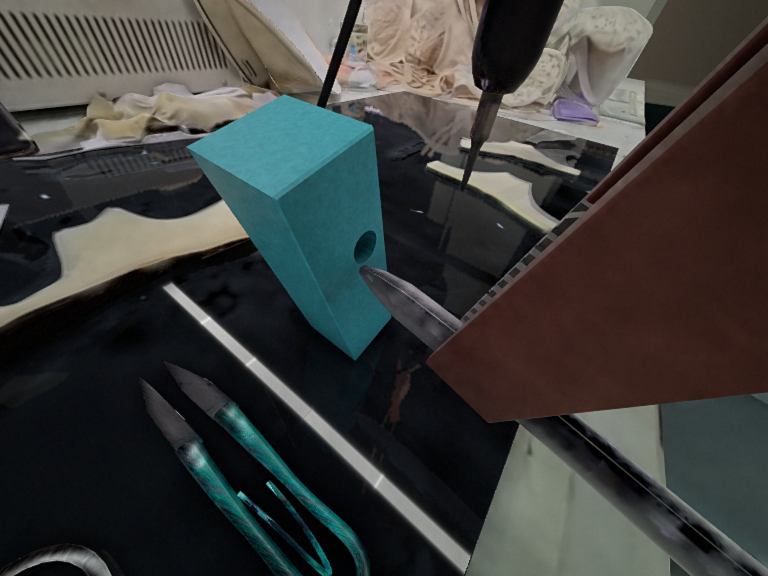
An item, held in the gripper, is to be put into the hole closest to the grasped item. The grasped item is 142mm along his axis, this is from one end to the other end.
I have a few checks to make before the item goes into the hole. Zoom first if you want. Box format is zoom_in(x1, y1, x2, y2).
zoom_in(310, 210, 500, 400)
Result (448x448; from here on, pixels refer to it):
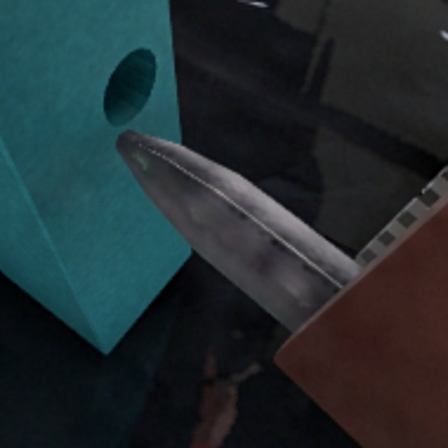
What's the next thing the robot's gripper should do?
Tilt the item's tail end 7° up in the image and 3° closer to the camera, pivoting on its leading end. Shift the item 6.0 mm up in the image. Then slide it straight in.
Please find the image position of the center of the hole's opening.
(130, 88)
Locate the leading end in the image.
(117, 135)
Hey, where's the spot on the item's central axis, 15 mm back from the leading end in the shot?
(205, 207)
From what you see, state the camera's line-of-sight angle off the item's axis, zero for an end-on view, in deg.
65
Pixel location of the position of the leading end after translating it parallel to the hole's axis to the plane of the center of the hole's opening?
(108, 129)
